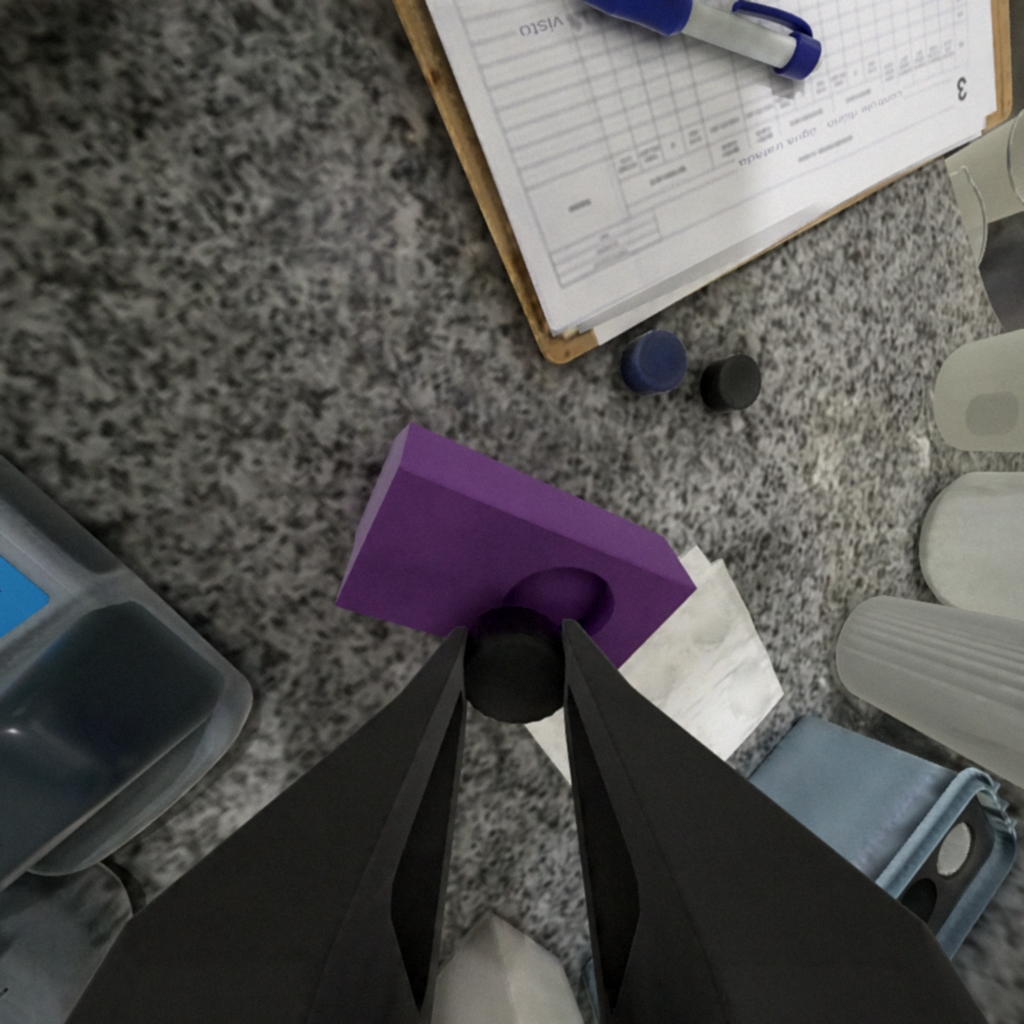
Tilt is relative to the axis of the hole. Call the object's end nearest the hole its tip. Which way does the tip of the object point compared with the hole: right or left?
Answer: Right

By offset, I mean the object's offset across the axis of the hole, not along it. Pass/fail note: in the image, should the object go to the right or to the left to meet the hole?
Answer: To the right

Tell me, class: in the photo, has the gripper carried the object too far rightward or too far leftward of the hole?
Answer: It has carried it too far leftward.

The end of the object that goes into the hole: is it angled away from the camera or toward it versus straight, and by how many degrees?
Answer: Away from the camera, 14.2°

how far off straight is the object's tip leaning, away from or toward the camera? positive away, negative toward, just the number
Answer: +14.2°

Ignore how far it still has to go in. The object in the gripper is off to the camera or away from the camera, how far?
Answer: Away from the camera, 2.5 mm.

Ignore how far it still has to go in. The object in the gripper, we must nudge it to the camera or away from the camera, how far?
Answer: To the camera, 2.5 mm.

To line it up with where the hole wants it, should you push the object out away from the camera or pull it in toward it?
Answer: Pull in
